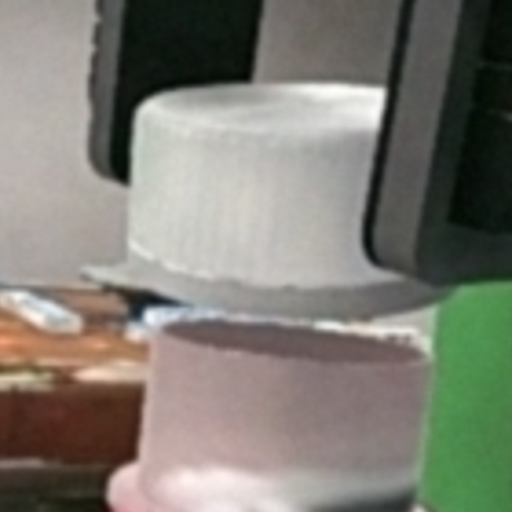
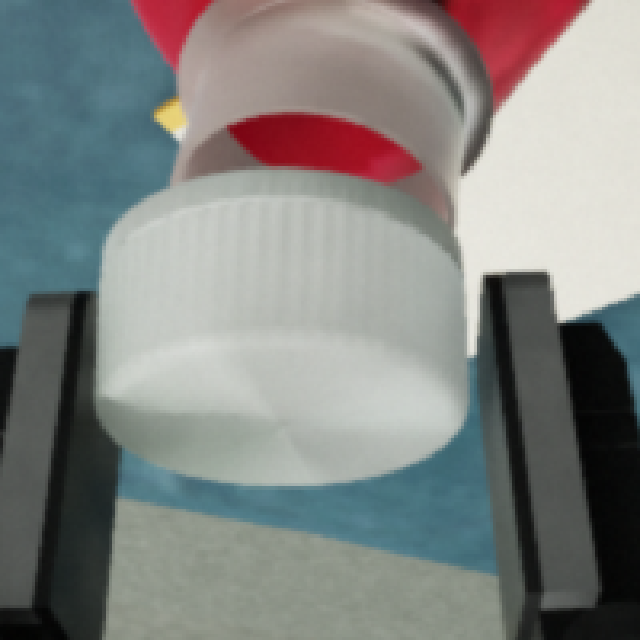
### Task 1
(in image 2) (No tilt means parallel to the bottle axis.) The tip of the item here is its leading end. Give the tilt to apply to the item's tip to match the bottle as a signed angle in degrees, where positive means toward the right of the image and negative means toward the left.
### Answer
+9.7°
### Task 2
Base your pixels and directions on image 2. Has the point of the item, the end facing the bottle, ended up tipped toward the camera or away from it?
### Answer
Toward the camera
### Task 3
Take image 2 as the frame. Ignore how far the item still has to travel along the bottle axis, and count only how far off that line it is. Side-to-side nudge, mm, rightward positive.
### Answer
2.1 mm
